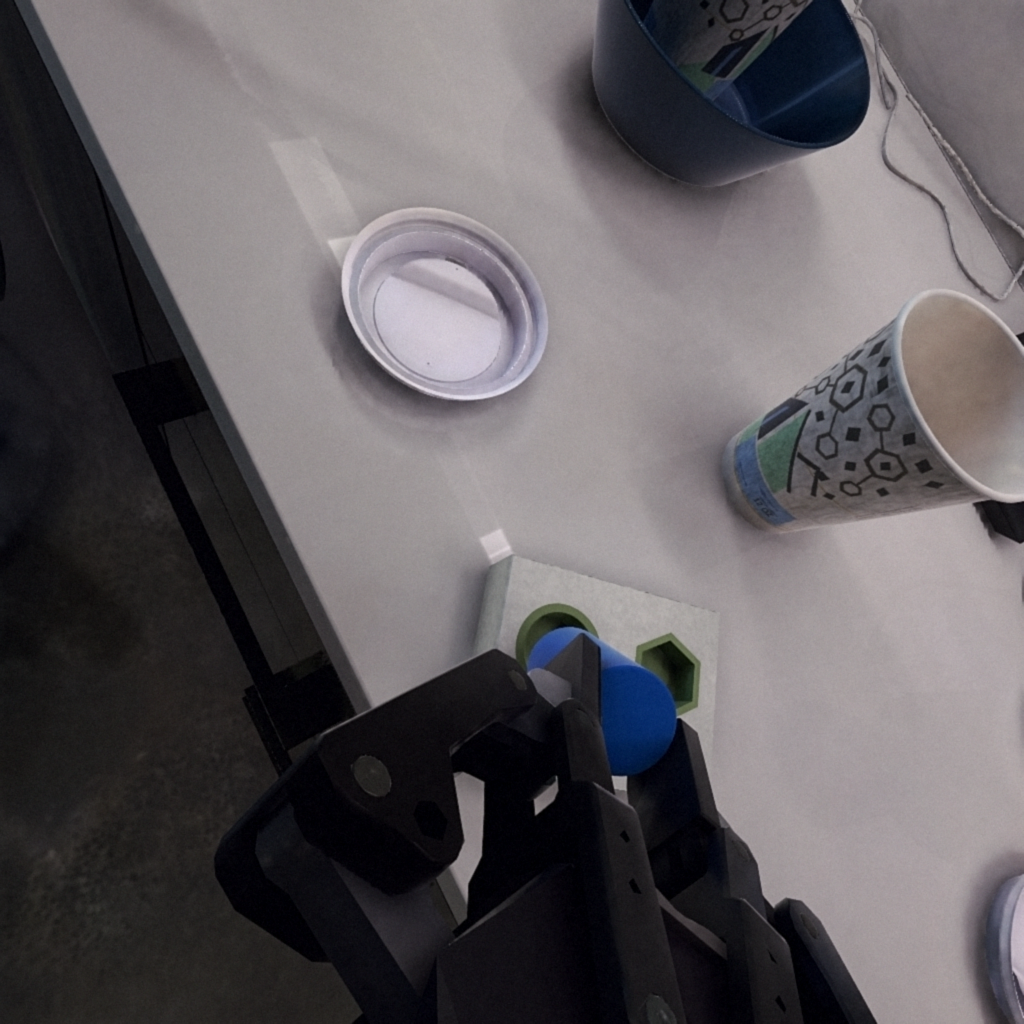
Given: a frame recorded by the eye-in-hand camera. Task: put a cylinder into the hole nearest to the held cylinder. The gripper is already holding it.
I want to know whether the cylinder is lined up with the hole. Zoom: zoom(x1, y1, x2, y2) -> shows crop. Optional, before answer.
zoom(460, 550, 740, 830)
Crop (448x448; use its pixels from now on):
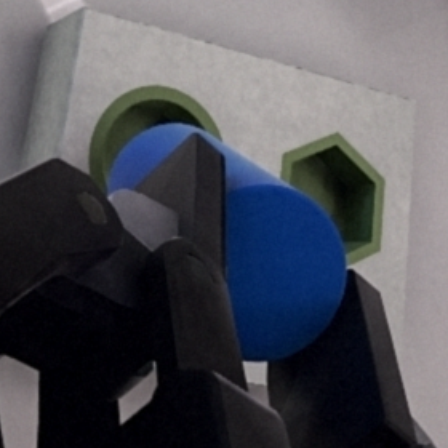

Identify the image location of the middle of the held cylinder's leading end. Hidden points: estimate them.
(172, 189)

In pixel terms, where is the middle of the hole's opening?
(159, 161)

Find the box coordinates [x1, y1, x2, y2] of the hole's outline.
[102, 99, 214, 225]

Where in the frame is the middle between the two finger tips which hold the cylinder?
(245, 241)

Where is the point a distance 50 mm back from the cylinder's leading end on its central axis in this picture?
(241, 256)

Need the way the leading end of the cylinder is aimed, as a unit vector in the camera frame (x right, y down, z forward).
[-0.16, 0.00, 0.99]

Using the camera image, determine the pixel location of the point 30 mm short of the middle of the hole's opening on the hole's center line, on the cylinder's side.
(221, 151)

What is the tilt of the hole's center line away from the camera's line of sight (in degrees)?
27°

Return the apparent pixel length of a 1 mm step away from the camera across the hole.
3.7

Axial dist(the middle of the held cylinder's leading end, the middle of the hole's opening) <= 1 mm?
No

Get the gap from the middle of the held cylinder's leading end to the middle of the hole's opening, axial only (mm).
17.0 mm

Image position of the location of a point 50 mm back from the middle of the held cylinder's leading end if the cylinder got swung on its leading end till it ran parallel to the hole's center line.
(299, 175)

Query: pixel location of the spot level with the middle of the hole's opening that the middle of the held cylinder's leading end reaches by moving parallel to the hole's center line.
(139, 192)

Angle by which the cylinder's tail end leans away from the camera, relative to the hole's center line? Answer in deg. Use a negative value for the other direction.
-15

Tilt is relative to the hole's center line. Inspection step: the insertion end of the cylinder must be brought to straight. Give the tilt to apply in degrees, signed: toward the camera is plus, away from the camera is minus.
15°

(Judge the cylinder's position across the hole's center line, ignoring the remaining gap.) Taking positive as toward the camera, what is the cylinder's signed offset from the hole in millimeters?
+6.5 mm

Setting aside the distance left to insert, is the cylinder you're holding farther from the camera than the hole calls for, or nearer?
Nearer
